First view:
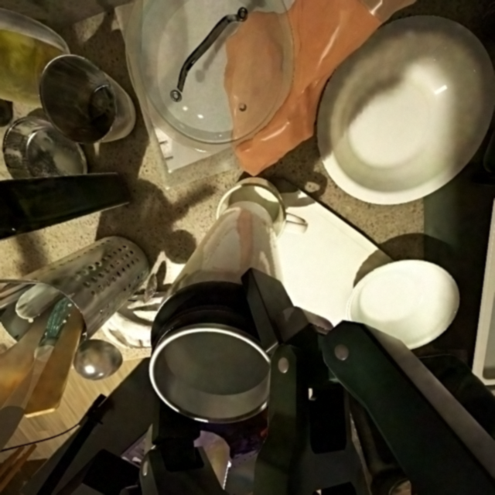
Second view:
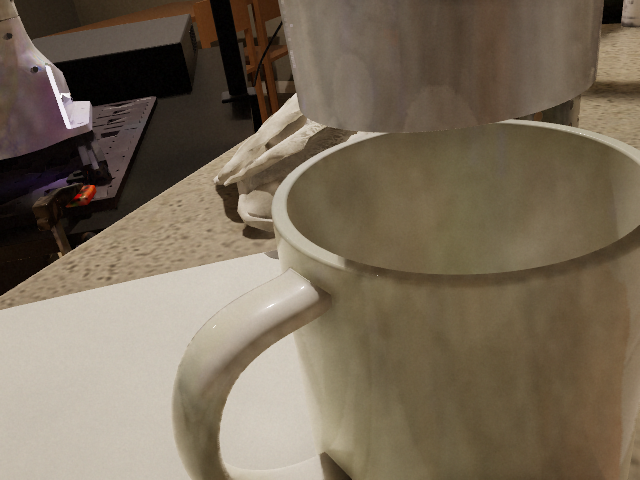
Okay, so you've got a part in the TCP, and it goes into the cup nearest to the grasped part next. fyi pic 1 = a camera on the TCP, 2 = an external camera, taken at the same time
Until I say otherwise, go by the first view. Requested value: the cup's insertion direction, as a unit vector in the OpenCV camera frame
[0.07, -0.34, 0.94]
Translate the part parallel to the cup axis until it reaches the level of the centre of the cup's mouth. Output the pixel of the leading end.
(246, 224)
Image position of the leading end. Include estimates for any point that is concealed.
(245, 228)
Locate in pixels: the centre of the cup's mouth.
(250, 218)
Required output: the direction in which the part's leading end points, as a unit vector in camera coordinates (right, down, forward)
[0.05, -0.36, 0.93]
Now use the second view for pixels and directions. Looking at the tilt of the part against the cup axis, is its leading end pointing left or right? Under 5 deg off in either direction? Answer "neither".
neither
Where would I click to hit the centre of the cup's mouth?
(456, 179)
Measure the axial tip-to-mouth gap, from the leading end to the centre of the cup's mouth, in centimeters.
2.17 cm
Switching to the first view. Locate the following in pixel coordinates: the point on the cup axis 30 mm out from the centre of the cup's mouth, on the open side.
(249, 224)
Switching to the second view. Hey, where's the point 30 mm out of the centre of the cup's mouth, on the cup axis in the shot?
(454, 54)
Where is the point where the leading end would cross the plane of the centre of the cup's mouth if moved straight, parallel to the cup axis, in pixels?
(441, 166)
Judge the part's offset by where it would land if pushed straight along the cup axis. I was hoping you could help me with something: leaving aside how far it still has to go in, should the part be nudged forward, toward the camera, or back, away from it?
forward
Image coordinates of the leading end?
(439, 83)
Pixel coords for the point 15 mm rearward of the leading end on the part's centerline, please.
(435, 18)
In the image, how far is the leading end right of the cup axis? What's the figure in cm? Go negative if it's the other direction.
-0.36
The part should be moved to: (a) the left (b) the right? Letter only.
b
